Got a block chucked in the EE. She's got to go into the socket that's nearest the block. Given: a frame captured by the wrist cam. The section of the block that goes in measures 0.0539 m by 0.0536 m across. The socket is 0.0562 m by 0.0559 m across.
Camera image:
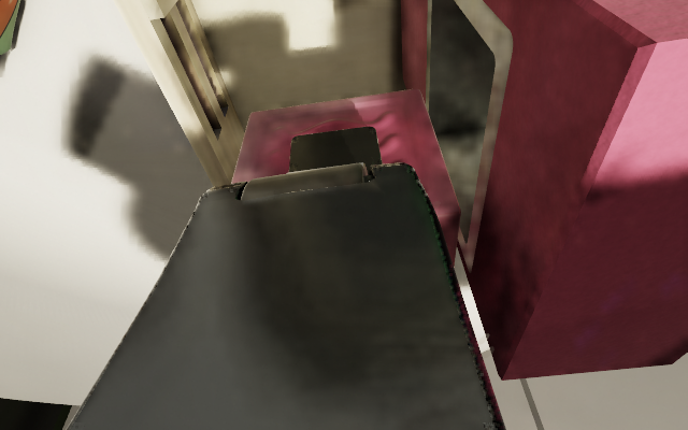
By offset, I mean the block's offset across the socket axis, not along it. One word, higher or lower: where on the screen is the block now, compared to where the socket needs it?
lower

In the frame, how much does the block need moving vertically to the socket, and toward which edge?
28 mm, toward the top edge

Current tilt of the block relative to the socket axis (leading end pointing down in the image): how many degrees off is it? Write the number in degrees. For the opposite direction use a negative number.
+1

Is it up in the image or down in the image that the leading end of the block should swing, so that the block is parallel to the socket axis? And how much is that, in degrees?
up, 1°

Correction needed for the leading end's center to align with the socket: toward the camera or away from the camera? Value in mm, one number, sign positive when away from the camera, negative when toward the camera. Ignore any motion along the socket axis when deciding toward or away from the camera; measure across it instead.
-5

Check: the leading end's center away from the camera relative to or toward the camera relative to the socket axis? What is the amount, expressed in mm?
away, 5 mm

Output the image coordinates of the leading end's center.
(435, 208)

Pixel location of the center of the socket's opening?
(449, 110)

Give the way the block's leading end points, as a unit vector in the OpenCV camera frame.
[0.99, -0.11, -0.08]

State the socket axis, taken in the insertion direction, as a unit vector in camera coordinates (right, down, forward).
[0.99, -0.13, -0.07]

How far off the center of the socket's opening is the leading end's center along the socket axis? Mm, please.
6 mm

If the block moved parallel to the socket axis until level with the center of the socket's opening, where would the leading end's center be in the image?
(456, 205)
